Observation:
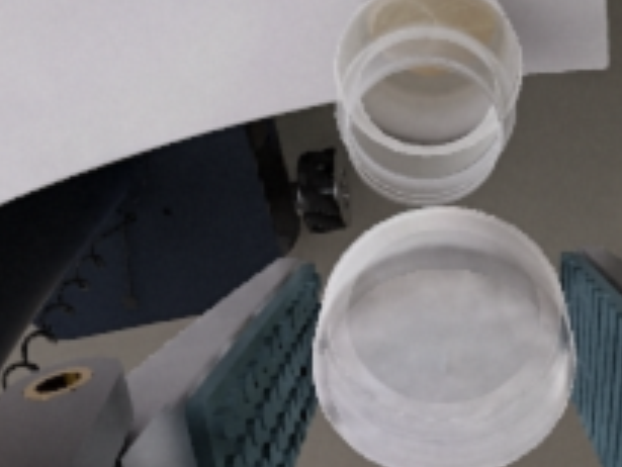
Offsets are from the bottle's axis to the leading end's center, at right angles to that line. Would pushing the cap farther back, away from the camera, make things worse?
Yes
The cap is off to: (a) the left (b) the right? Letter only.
b
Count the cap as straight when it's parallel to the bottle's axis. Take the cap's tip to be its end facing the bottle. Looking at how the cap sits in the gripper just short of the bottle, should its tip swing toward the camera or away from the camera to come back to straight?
Its tip should swing 12° toward the camera.
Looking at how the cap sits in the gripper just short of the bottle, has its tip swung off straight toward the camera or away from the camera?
Its tip has swung 12° away from the camera.
